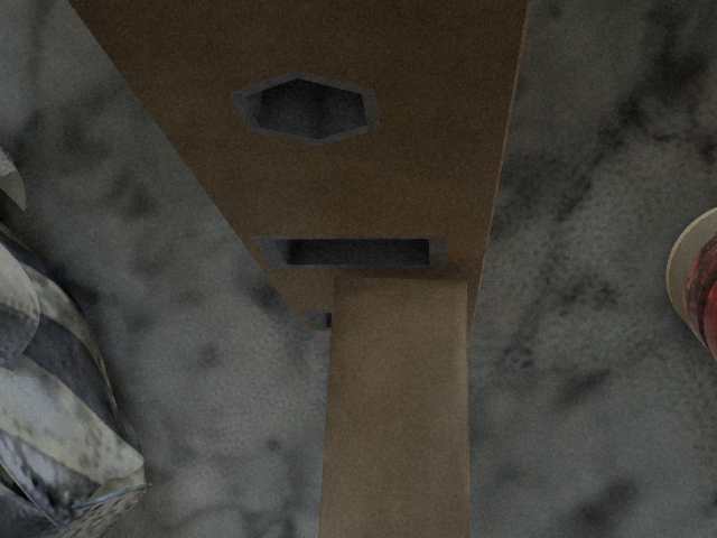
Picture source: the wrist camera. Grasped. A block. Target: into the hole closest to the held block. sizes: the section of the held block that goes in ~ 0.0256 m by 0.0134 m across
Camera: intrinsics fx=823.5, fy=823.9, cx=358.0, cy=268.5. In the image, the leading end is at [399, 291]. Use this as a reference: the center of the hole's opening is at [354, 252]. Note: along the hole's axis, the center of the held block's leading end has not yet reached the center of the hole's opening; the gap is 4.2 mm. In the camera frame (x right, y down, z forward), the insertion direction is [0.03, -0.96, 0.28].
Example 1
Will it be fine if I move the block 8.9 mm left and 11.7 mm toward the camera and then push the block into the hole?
Not yet. Tilt the block's back end 8° away from the camera, pivoting on its leading end. Roll it 4° counterclockwise, as seen from its back end. Then make that move, and slide it straight in.

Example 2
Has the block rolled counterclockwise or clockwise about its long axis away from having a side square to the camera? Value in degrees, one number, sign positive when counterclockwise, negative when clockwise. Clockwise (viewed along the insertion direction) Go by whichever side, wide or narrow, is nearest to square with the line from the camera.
-1

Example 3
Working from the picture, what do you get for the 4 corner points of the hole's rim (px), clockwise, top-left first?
[272, 239], [428, 238], [429, 264], [287, 264]

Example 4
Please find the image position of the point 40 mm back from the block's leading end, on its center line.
[394, 496]

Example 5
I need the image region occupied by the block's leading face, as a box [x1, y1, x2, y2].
[333, 275, 466, 306]

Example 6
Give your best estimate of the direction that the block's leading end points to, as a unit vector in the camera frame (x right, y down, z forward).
[0.04, -0.91, 0.42]

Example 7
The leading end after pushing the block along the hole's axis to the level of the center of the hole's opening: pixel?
[399, 271]

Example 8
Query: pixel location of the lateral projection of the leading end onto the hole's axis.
[353, 273]

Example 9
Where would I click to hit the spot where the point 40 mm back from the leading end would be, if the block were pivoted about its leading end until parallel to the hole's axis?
[396, 499]
